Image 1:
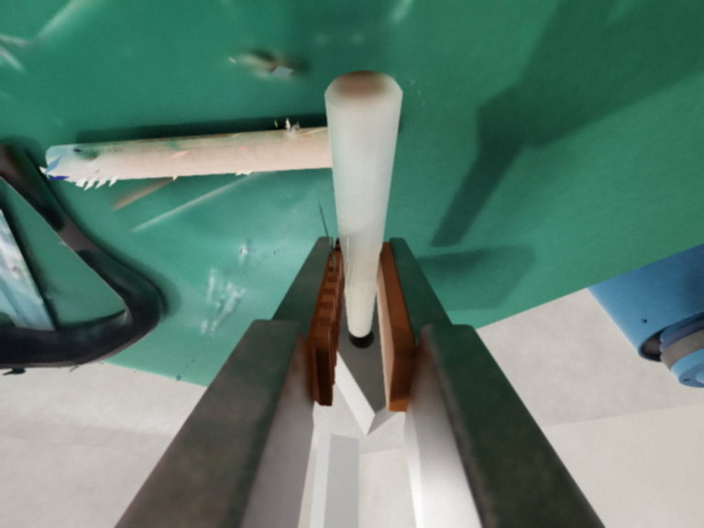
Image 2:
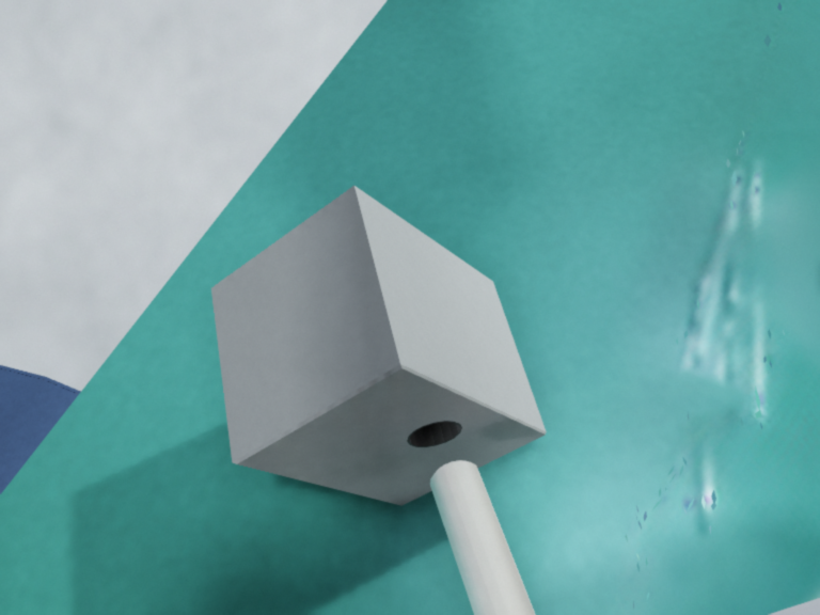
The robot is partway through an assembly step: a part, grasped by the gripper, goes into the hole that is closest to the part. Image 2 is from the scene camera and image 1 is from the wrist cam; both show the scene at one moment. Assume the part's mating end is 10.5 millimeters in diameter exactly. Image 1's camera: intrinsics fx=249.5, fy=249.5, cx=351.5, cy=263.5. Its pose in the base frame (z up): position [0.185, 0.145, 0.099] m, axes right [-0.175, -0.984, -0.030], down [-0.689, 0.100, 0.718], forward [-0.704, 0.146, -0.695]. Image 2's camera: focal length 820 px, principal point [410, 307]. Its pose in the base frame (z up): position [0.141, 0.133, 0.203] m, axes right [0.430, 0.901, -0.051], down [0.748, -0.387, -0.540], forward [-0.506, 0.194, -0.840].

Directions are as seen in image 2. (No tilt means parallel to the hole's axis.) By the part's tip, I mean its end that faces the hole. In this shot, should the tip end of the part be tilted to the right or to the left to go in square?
It should be tilted to the right.

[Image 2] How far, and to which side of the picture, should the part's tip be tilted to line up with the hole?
4° to the right

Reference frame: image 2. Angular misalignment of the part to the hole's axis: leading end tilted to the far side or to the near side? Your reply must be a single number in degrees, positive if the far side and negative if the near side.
11

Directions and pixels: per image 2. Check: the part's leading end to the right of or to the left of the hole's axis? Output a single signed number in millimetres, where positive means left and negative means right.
-1.5
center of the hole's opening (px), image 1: [361, 336]
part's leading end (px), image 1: [359, 326]
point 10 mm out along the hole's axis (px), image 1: [363, 326]
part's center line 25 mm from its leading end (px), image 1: [360, 304]
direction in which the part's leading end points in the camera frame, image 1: [0.02, 0.54, 0.84]
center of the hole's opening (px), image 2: [434, 434]
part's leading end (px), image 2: [452, 473]
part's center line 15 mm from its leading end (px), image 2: [475, 535]
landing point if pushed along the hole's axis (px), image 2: [441, 433]
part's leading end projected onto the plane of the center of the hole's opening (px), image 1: [358, 336]
